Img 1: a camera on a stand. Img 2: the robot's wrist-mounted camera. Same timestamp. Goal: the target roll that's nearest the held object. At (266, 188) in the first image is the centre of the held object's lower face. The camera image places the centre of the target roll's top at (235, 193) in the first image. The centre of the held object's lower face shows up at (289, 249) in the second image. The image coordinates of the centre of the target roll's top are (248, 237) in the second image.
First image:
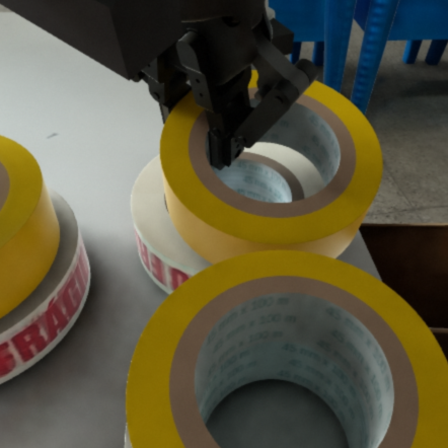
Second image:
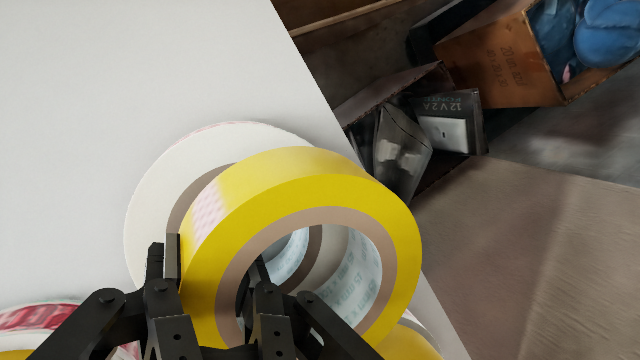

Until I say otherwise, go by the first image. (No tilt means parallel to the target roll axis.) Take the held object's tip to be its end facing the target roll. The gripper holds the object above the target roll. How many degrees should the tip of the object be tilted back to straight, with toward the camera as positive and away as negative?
+13°
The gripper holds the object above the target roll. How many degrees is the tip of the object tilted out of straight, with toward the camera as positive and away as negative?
-13°
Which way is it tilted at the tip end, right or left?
left
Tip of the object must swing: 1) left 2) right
2
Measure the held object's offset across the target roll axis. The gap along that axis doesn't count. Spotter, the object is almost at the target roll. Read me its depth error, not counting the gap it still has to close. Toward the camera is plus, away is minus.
+11 mm
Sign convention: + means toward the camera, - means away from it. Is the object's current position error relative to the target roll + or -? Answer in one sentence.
The error is +.
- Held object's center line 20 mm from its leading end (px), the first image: (269, 169)
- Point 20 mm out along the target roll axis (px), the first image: (236, 171)
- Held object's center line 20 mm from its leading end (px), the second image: (299, 268)
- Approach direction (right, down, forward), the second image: [-0.27, -0.19, 0.94]
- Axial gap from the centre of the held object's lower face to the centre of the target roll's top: 16 mm
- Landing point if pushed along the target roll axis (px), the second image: (284, 239)
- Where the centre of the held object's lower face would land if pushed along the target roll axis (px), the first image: (264, 206)
